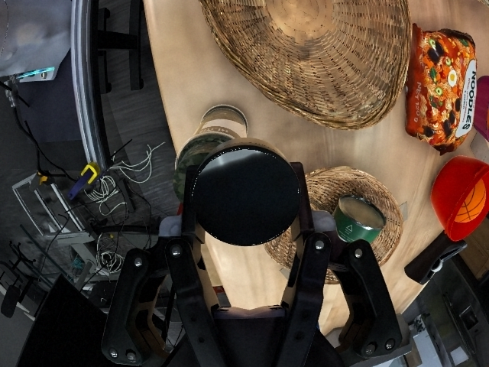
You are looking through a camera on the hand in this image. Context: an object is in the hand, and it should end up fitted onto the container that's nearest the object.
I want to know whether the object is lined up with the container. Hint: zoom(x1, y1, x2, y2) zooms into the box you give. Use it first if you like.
zoom(140, 60, 390, 310)
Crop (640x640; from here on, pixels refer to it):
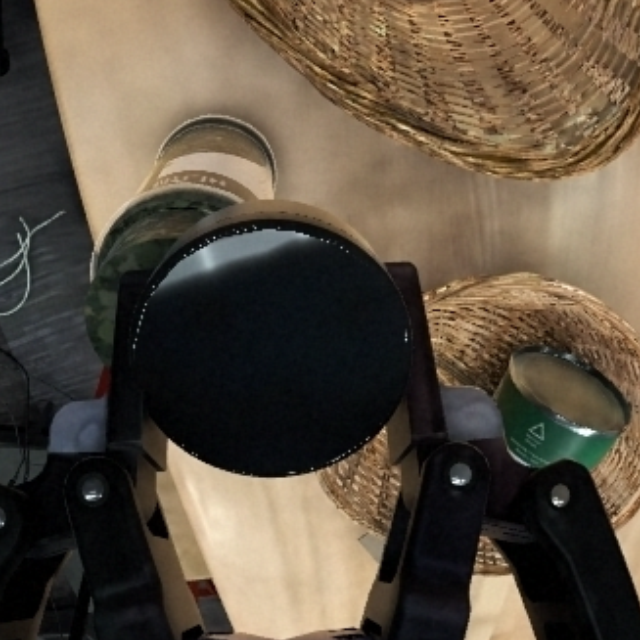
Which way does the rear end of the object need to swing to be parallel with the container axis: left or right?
Right
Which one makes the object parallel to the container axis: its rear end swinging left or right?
Right
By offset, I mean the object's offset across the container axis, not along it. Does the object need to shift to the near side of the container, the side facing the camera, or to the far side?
far
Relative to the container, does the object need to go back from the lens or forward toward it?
Back from the lens, 7.0 mm.
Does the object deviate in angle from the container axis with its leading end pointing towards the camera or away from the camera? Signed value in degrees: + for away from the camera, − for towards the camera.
9
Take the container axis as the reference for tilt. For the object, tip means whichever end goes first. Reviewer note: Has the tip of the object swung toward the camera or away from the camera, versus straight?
The tip has swung 9° away from the camera.
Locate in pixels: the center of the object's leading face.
(271,321)
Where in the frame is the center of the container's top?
(177,326)
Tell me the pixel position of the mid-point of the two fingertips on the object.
(270,275)
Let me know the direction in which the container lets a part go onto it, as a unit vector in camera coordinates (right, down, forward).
[-0.01, -0.51, 0.86]
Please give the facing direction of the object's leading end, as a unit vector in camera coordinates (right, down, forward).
[0.01, -0.36, 0.93]
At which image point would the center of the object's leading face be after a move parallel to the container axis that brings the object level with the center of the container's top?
(270,308)
